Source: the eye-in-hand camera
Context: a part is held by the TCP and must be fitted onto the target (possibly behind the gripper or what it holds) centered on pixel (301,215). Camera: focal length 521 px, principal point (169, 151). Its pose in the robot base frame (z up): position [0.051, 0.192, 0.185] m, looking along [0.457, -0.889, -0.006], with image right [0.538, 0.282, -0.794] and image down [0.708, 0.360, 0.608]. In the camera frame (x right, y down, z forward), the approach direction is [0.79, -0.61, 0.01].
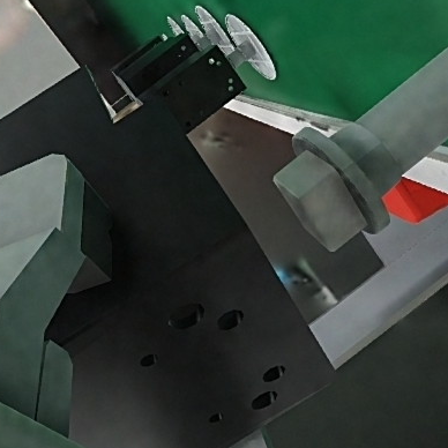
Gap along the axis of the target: 12.2 mm
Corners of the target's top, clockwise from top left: (269, 175), (297, 200), (333, 256), (304, 228)
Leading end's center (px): (252, 241)
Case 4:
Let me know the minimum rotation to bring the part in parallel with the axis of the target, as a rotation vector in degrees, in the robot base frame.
[-4, 3, 0]
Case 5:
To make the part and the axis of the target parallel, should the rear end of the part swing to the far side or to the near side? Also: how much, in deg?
0°
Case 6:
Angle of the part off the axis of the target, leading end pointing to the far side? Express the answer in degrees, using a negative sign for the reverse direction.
0
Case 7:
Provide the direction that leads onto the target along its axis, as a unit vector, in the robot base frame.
[0.00, 0.00, -1.00]
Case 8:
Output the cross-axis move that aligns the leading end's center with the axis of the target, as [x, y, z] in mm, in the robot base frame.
[4.4, -2.2, 0.0]
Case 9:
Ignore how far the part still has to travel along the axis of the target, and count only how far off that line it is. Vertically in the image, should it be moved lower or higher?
Lower
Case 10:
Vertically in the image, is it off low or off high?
High
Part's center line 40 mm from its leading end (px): (98, 339)
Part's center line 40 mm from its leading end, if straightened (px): (106, 354)
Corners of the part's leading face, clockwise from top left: (158, 94), (246, 223), (341, 379), (256, 250)
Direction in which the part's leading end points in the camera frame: [0.84, -0.54, -0.02]
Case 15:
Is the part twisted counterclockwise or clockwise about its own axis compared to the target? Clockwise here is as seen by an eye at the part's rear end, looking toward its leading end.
Clockwise
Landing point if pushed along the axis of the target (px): (297, 207)
